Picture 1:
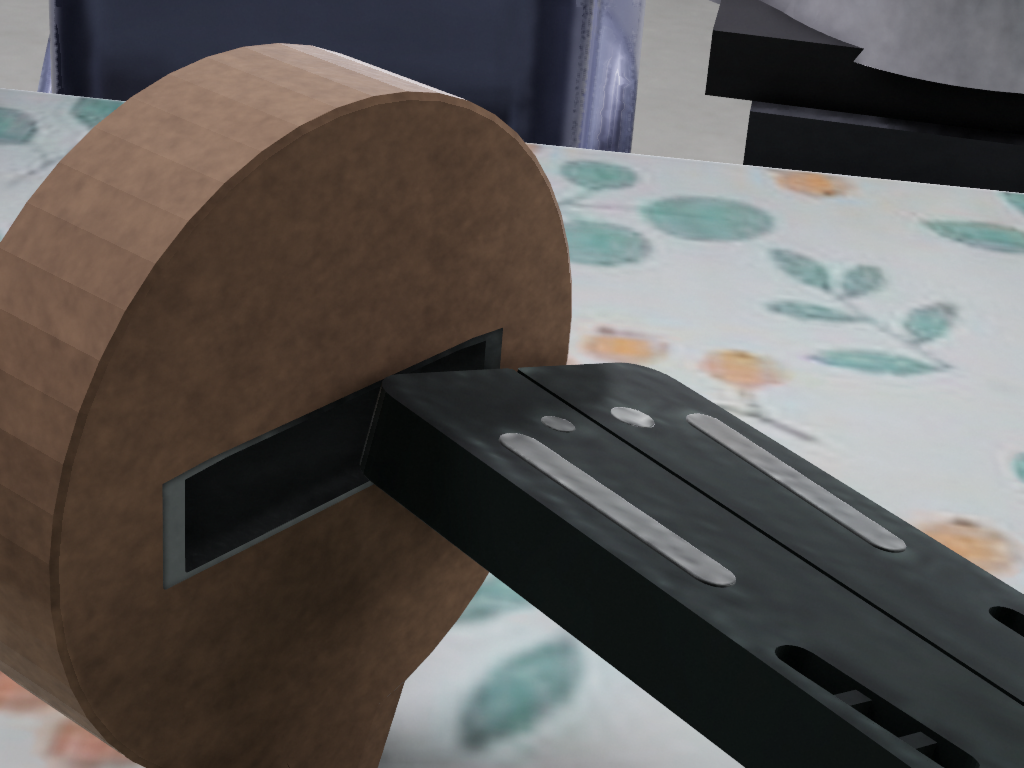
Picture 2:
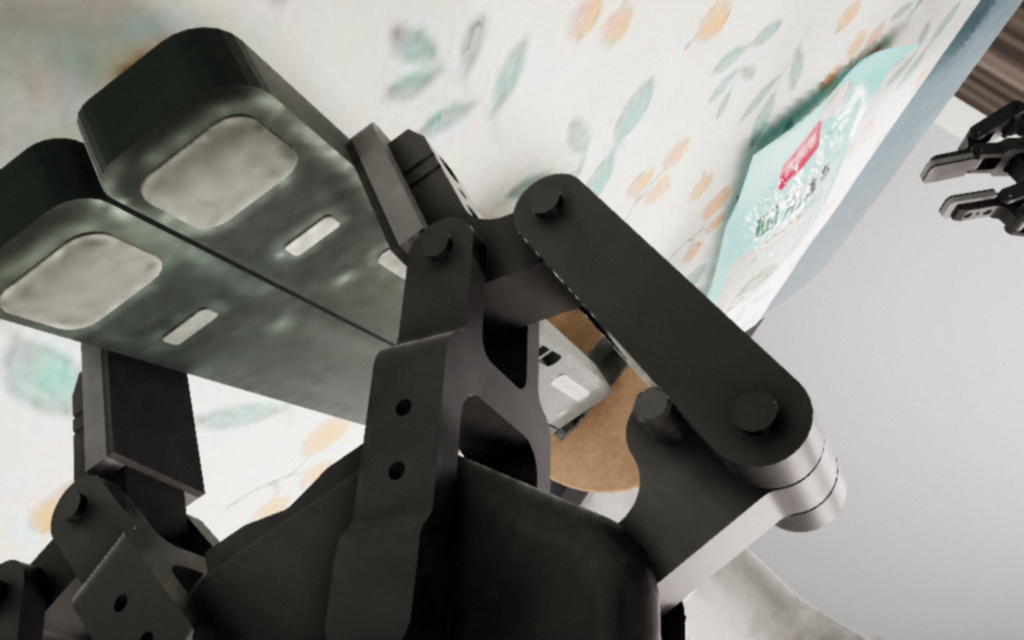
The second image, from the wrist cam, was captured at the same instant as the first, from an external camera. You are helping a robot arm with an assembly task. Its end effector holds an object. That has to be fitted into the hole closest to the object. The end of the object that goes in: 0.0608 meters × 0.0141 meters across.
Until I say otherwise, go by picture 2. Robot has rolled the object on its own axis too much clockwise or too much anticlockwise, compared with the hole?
clockwise
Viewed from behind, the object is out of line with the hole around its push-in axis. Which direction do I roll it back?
Counterclockwise
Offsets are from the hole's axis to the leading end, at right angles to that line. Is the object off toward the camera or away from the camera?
away from the camera
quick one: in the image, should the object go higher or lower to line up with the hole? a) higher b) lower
a
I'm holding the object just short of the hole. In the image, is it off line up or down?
down
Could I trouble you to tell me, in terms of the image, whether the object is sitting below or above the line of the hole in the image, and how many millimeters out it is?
Below, 22 mm
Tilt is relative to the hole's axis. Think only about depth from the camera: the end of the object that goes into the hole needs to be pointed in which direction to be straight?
Toward the camera
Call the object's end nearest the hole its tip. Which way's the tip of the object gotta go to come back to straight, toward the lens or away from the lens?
Toward
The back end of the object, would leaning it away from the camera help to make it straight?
Yes
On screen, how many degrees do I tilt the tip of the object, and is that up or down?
9°, up
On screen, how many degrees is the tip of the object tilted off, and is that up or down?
9°, down
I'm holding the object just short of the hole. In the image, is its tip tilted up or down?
Down
